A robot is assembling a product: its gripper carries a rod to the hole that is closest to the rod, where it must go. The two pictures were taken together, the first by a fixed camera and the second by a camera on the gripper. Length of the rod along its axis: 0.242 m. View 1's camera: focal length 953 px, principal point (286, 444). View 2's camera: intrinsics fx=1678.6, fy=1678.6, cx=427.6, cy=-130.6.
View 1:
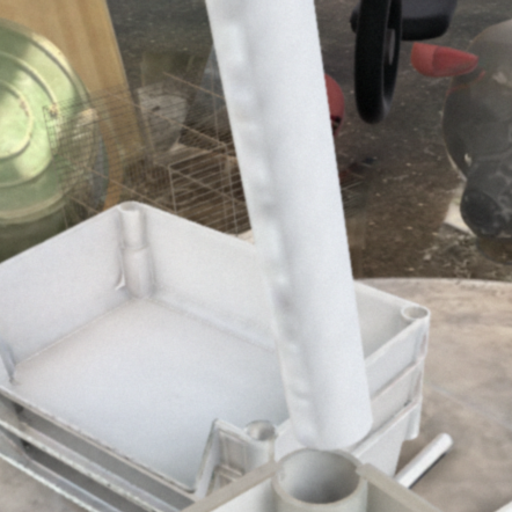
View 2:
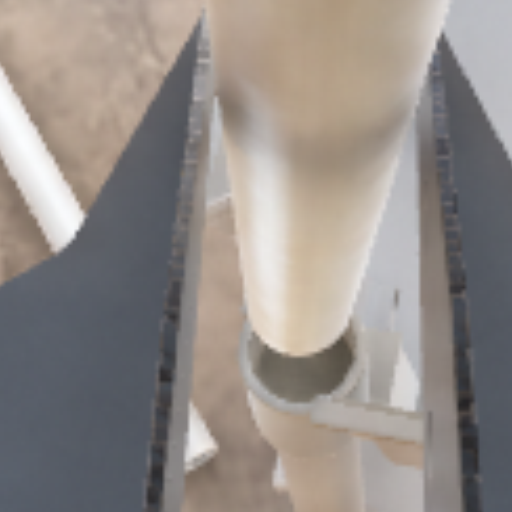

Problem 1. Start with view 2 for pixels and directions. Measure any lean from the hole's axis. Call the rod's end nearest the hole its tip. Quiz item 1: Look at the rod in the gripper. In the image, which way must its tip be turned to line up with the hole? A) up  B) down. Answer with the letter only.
B

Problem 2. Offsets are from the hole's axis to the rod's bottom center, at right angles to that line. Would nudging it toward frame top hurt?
Yes

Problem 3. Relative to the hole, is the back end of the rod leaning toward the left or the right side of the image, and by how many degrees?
Toward the right side, 3 degrees

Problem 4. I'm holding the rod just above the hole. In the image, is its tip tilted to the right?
No
